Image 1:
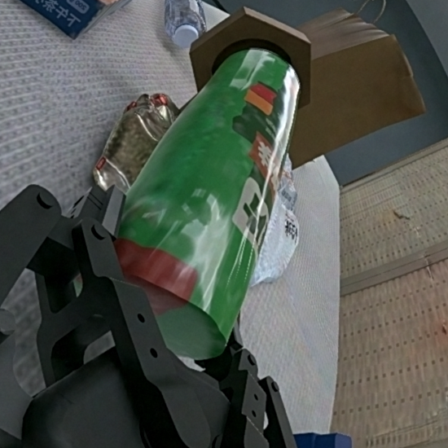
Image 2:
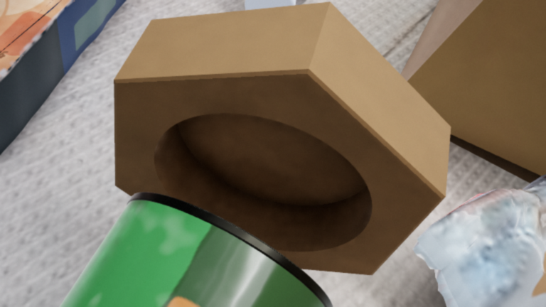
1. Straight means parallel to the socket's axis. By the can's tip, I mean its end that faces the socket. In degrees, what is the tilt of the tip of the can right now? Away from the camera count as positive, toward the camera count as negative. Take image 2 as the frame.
-12°

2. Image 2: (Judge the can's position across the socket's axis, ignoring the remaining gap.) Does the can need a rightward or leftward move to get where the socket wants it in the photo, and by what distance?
Rightward, 2.4 mm

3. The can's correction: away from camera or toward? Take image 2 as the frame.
Away from the camera.

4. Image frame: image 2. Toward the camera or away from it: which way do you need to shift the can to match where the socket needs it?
Away

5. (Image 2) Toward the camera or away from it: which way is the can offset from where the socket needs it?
Toward

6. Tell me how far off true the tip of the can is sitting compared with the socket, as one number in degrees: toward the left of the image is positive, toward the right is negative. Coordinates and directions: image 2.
-11°

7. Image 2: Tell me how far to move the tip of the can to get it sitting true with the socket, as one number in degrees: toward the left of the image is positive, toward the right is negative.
11°

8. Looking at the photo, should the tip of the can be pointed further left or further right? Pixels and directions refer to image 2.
It should be pointed further left.
